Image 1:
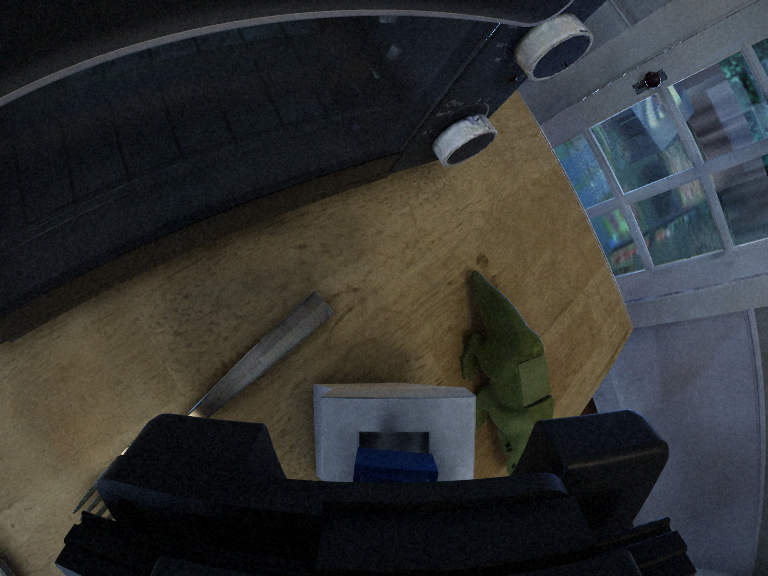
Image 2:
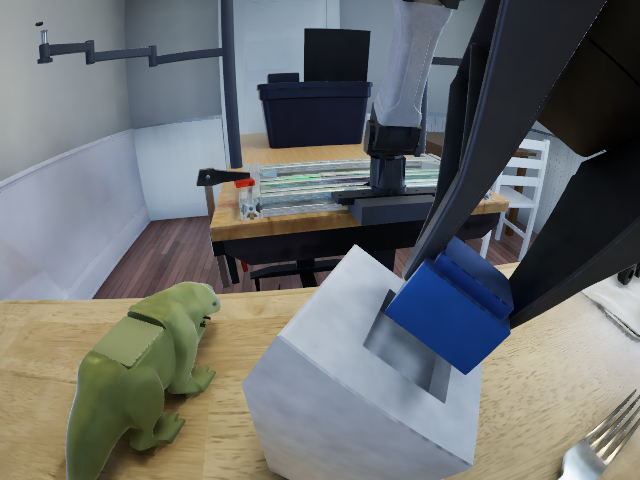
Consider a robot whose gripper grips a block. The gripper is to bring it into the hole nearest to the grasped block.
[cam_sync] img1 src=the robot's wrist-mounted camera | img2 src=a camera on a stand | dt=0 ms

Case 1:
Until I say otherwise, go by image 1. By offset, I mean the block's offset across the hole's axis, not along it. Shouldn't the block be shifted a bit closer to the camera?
Yes

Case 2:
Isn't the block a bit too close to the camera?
No

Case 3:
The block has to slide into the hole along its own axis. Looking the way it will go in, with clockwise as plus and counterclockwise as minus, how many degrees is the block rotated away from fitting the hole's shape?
+7°

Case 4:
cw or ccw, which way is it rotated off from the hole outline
cw

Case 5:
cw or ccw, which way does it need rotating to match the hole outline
ccw

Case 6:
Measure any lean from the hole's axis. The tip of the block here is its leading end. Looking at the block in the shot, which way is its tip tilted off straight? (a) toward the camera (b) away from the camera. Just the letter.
a

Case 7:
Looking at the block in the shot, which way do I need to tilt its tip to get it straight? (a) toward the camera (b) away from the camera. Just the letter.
b

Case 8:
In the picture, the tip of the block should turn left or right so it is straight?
right
